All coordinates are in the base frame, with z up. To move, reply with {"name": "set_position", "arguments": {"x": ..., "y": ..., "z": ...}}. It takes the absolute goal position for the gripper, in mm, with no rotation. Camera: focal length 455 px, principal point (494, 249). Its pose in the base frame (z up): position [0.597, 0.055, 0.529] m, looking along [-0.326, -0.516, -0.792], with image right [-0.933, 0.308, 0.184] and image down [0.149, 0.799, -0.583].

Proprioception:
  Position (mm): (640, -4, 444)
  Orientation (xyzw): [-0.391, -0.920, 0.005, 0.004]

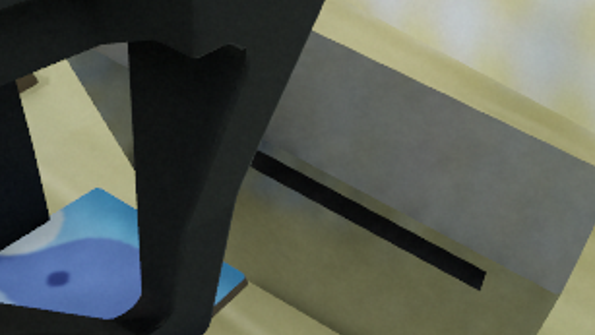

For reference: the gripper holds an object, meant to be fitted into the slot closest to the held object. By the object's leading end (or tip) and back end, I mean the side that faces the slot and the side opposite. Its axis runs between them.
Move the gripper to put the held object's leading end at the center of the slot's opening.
{"name": "set_position", "arguments": {"x": 610, "y": 7, "z": 463}}
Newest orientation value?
[-0.391, -0.920, 0.005, 0.004]
